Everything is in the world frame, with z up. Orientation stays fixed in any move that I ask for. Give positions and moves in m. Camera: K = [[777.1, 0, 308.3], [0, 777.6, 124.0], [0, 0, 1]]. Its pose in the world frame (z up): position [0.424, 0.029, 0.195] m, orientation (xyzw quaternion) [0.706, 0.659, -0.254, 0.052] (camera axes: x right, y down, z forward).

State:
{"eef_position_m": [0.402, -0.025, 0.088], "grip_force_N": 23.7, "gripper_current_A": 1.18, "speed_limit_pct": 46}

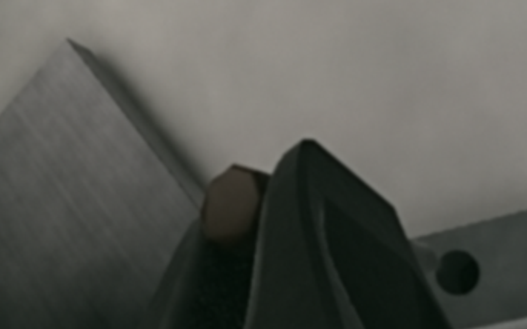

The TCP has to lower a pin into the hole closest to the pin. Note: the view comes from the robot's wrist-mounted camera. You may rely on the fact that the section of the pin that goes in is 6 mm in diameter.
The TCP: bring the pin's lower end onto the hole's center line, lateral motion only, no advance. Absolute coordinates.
[0.403, -0.024, 0.088]
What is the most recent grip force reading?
23.7 N
